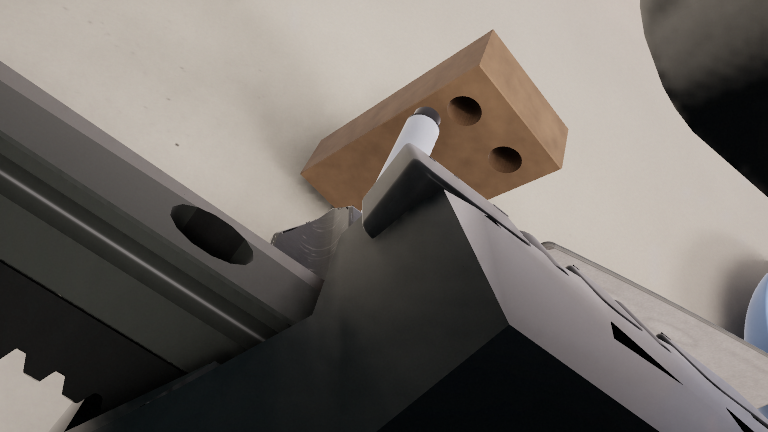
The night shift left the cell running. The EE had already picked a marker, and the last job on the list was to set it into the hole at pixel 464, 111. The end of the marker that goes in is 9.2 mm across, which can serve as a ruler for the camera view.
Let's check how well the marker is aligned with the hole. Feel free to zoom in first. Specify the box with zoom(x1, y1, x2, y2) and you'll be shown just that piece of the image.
zoom(370, 10, 500, 140)
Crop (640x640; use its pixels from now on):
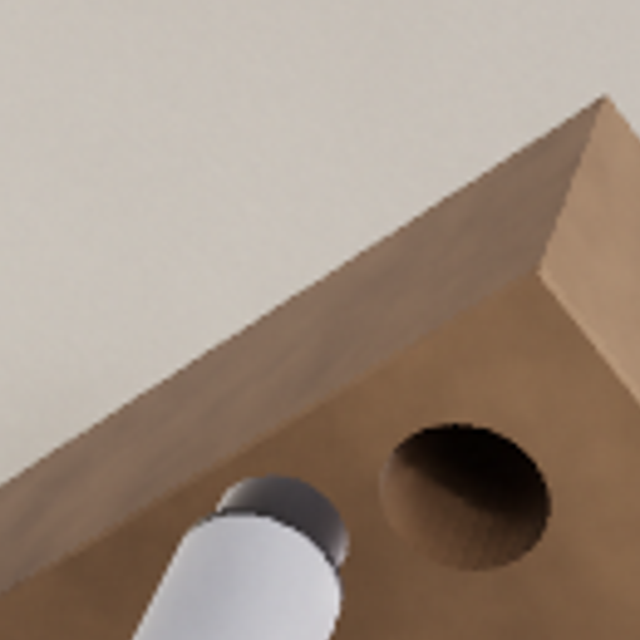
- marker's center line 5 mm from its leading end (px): (259, 578)
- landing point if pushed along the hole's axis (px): (350, 376)

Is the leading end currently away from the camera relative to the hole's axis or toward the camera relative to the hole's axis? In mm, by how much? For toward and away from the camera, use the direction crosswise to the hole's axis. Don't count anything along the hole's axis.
toward, 4.9 mm

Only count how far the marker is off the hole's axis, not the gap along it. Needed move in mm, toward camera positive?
-4.9 mm
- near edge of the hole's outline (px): (493, 431)

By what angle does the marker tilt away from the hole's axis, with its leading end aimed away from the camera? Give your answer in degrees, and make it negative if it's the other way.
0
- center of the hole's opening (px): (464, 498)
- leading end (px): (284, 526)
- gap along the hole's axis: 15.2 mm
